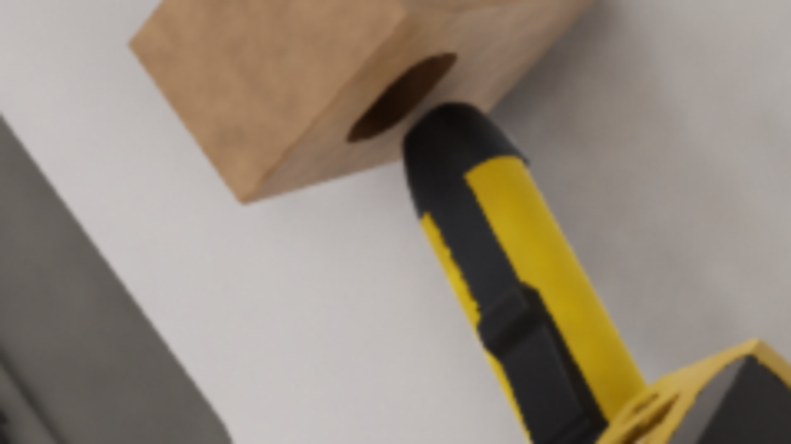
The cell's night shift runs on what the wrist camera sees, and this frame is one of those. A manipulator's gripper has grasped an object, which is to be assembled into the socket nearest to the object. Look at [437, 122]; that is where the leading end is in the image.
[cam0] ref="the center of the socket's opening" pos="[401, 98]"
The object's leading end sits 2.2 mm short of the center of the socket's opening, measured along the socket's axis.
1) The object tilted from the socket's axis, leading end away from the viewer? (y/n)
Yes
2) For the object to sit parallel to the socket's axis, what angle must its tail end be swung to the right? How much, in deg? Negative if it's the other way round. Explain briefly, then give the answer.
Leading end at [437, 122]
30 mm back along its center line: [550, 337]
If it were straight, that would be at [589, 323]
The difference has a component of 38.9 px to the left
At about 8.9 px/mm, that's 38.9 / 8.9 = 4.4 mm
Its tail end leans asin(4.4 / 30) = 8° that way, so its leading end points to the right
Final answer: +8
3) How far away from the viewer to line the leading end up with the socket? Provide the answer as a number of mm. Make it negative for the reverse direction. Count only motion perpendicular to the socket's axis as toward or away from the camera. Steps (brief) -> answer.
Leading end at [437, 122], socket at [401, 98]
Gap along the axis ≈ 2.2 mm
Pushed straight in, it lands at [426, 108]
Its miss has a component of 23.6 px away from the viewer
Scale that way ≈ 2.4 px/mm
Offset = 23.6 / 2.4 = 9.8 mm
Final answer: -9.8
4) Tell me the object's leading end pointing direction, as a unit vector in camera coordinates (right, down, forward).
[-0.46, -0.76, 0.46]
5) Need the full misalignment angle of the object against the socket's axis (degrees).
13°
